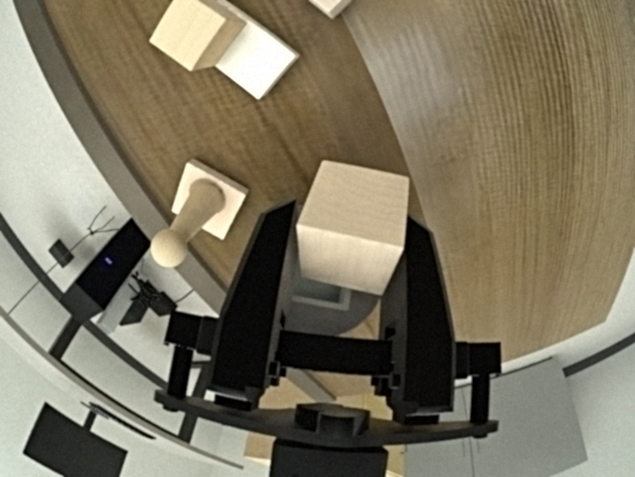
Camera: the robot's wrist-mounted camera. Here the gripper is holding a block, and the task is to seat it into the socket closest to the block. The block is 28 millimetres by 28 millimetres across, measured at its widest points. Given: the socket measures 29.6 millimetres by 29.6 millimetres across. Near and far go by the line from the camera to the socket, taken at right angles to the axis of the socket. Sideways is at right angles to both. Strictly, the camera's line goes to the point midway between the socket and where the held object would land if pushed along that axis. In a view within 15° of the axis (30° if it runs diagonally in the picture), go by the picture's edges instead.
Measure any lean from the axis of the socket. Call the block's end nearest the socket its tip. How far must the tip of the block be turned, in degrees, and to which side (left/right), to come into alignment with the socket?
8 degrees, left

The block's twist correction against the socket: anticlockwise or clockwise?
The twist correction is anticlockwise.

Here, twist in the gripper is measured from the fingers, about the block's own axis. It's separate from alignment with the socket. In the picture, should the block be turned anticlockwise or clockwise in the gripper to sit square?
anticlockwise

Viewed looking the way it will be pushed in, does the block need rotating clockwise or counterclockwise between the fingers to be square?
counterclockwise

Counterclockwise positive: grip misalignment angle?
-9°

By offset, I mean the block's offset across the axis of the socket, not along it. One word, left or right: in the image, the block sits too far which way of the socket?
right

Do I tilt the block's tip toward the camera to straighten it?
No.

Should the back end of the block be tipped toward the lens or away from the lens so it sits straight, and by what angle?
Toward the lens, 10°
